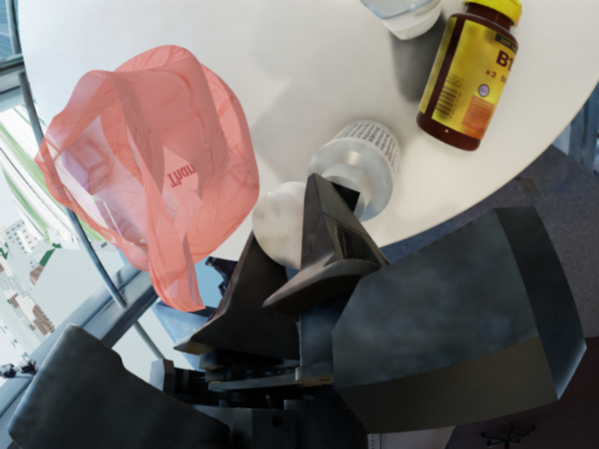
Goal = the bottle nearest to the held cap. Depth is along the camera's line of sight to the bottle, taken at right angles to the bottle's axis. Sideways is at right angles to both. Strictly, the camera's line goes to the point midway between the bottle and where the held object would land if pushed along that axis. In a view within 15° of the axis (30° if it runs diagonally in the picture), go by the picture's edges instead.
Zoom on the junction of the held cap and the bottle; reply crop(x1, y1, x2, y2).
crop(260, 100, 430, 270)
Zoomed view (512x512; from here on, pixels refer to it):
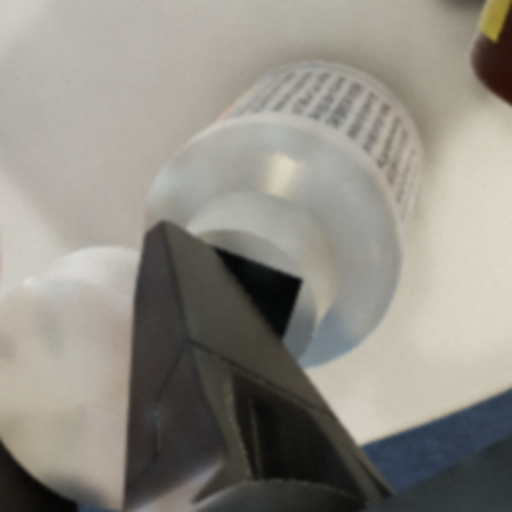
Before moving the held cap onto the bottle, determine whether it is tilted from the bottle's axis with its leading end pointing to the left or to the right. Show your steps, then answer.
Leading end at (125, 362)
10 mm back along its center line: (95, 388)
If it were straight, that would be at (101, 393)
The difference has a component of 7.3 px to the left
At about 6.48 px/mm, that's 7.3 / 6.48 = 1.1 mm
Its back end leans asin(1.1 / 10) = 6° that way, so its leading end points to the right
Answer: right
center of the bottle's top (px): (234, 307)
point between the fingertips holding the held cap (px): (88, 317)
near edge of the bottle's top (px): (277, 245)
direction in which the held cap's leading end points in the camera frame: [0.45, -0.42, 0.78]
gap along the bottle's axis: 27.4 mm
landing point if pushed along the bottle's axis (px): (178, 290)
